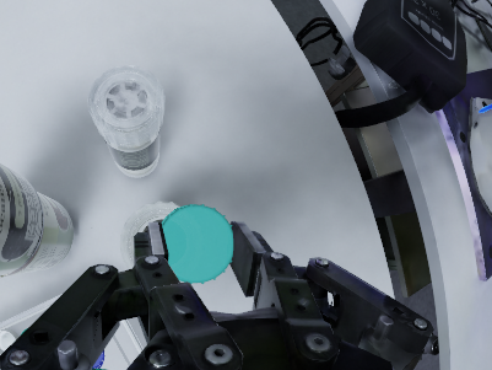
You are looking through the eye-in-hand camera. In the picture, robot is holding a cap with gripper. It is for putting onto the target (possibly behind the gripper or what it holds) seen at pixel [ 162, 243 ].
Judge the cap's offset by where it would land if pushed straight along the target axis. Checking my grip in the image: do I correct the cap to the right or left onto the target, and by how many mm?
Left, 16 mm
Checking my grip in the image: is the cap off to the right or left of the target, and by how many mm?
Right, 16 mm
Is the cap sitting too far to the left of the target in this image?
No
